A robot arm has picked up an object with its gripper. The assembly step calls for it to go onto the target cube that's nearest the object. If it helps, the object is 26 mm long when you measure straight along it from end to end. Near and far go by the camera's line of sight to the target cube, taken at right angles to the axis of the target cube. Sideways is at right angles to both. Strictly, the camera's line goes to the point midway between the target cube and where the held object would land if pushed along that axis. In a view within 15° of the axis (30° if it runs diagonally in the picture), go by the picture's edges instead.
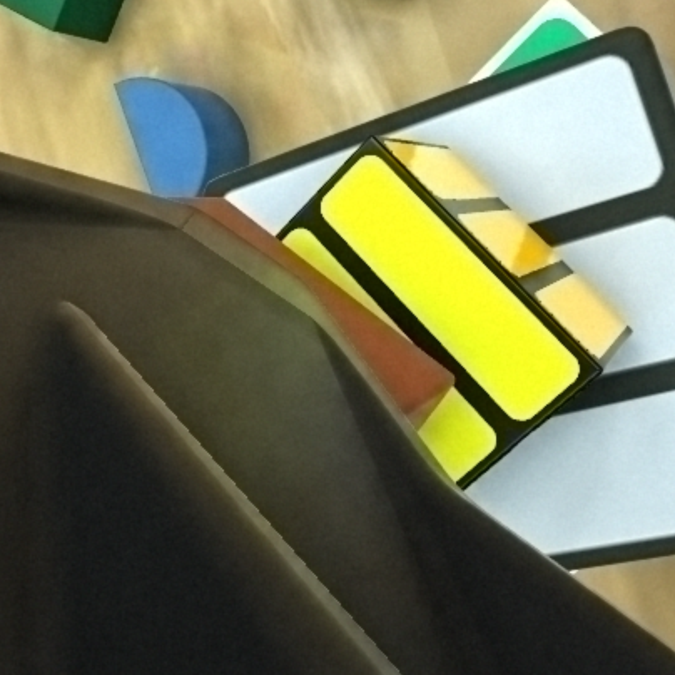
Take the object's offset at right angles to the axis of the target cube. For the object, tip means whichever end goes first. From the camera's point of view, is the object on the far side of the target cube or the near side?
The far side
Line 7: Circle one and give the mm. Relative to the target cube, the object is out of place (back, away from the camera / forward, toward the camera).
Back, away from the camera, 8.2 mm
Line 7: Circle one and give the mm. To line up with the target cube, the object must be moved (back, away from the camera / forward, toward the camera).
Forward, toward the camera, 8.2 mm
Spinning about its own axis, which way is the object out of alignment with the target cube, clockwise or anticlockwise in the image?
It's out anticlockwise.
